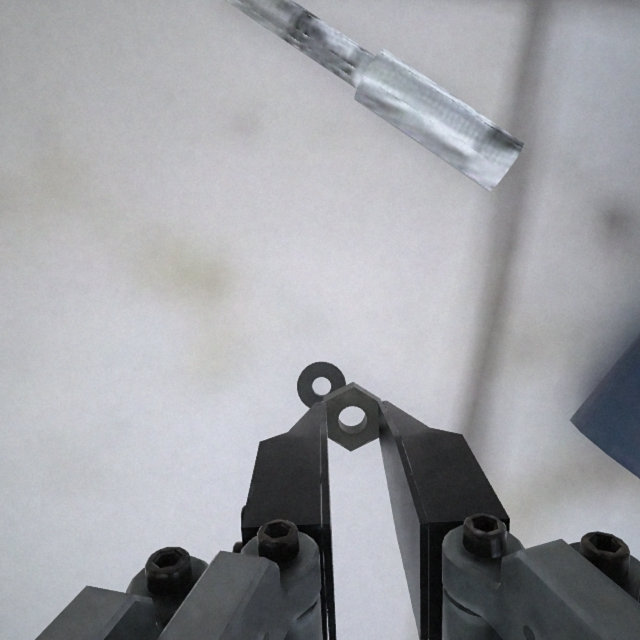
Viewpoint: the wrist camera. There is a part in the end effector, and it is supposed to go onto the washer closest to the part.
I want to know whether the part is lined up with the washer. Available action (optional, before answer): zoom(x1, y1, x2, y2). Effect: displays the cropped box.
zoom(260, 330, 440, 510)
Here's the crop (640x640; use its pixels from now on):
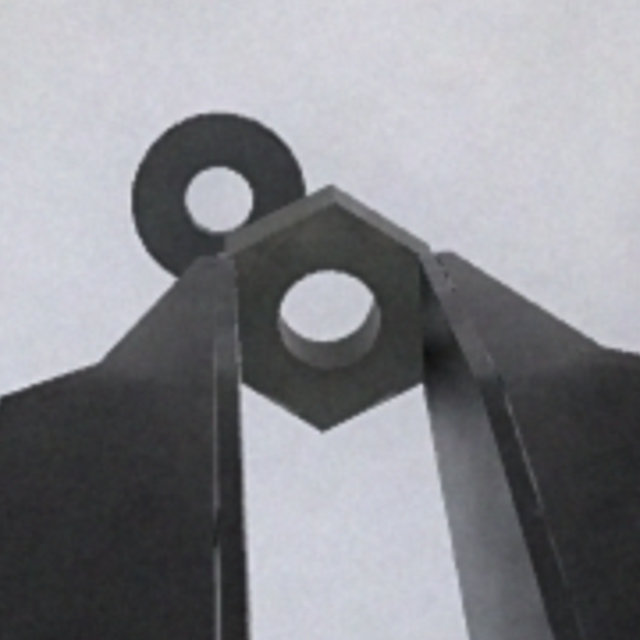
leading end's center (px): (324, 292)
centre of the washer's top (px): (218, 202)
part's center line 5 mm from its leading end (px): (328, 315)
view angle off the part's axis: 18.3°
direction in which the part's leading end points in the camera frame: [0.00, -0.15, 0.99]
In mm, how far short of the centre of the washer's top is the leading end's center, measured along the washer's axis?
Unclear when looking along the axis: about 0 to 16 mm. A look from the side would settle it.
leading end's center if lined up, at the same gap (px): (217, 210)
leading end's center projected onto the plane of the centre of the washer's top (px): (321, 280)
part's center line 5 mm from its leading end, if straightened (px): (326, 303)
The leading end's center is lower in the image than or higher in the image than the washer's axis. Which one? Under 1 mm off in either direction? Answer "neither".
lower
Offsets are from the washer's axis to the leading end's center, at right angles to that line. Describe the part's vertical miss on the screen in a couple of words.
Too far down
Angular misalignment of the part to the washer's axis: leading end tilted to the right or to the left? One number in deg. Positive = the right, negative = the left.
-1.4
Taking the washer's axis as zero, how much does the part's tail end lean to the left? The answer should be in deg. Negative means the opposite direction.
-1.4
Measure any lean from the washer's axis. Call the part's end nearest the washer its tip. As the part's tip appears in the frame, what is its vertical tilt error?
Tip tilted up
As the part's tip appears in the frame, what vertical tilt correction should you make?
Tip tilted down
